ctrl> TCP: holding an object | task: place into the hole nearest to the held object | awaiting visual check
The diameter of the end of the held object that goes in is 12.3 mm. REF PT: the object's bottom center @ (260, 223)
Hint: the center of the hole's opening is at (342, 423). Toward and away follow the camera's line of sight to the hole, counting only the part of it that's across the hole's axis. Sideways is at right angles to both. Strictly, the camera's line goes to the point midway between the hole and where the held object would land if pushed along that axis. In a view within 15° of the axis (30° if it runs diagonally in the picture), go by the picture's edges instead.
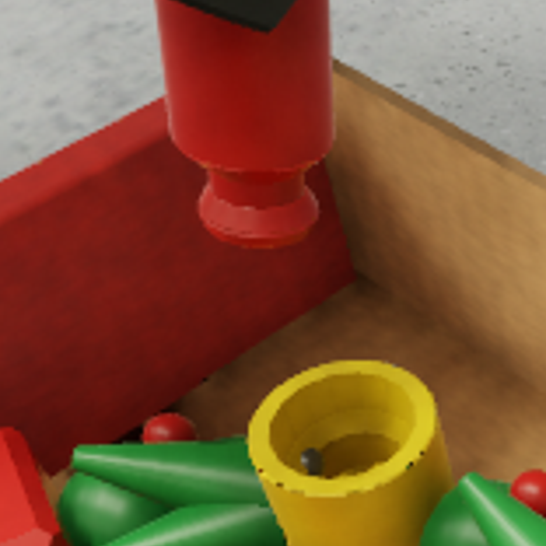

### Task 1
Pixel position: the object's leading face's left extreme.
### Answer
(201, 226)
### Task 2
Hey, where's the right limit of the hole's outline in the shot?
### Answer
(413, 403)
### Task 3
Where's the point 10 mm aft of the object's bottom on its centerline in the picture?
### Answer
(253, 135)
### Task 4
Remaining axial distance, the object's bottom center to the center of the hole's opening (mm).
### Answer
32 mm
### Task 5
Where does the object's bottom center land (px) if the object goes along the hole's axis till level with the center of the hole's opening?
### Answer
(330, 430)
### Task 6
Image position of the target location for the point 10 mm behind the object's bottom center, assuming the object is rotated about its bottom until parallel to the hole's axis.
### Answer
(233, 143)
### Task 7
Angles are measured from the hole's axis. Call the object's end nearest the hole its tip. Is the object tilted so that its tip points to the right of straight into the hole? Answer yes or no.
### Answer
no
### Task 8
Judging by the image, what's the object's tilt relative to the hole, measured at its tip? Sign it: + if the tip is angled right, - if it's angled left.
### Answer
-13°
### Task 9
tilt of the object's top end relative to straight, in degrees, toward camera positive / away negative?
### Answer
-6°
